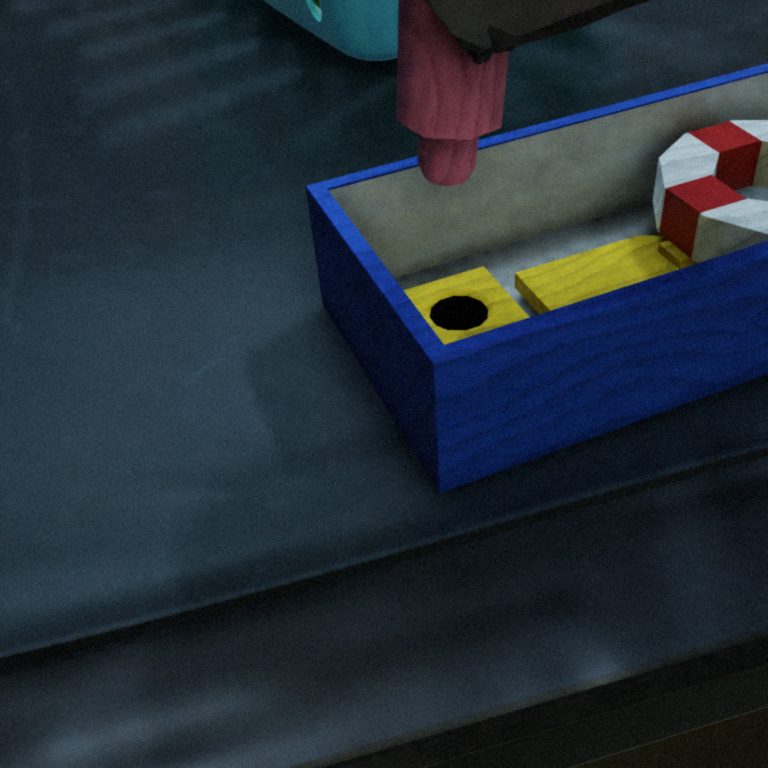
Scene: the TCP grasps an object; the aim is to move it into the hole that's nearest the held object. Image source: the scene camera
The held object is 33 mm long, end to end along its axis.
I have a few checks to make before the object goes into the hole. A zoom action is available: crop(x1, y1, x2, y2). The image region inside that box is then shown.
crop(180, 0, 590, 410)
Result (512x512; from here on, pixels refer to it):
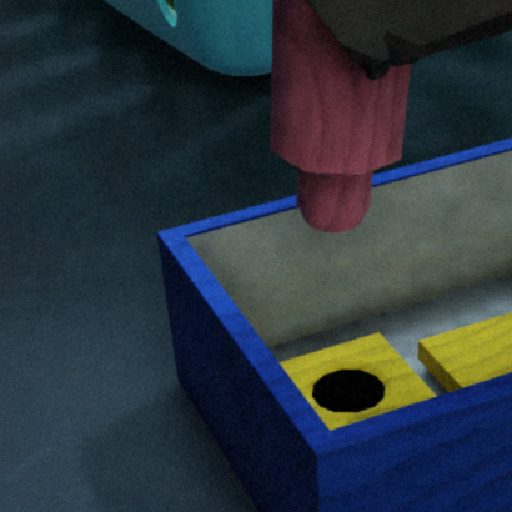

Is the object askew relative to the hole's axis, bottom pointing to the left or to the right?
left

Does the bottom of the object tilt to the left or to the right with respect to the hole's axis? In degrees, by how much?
5 degrees left

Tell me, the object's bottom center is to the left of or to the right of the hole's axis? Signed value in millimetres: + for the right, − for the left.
-1.7

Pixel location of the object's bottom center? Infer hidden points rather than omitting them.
[332, 219]

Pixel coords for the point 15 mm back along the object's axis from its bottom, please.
[338, 115]

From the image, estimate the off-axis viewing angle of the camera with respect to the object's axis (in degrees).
61

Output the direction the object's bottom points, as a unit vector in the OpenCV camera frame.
[-0.01, 0.74, 0.67]

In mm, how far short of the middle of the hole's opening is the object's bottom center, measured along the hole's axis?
29.2 mm

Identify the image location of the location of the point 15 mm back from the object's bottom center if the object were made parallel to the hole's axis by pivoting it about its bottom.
[329, 115]

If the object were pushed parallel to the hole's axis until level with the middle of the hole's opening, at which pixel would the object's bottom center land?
[337, 387]
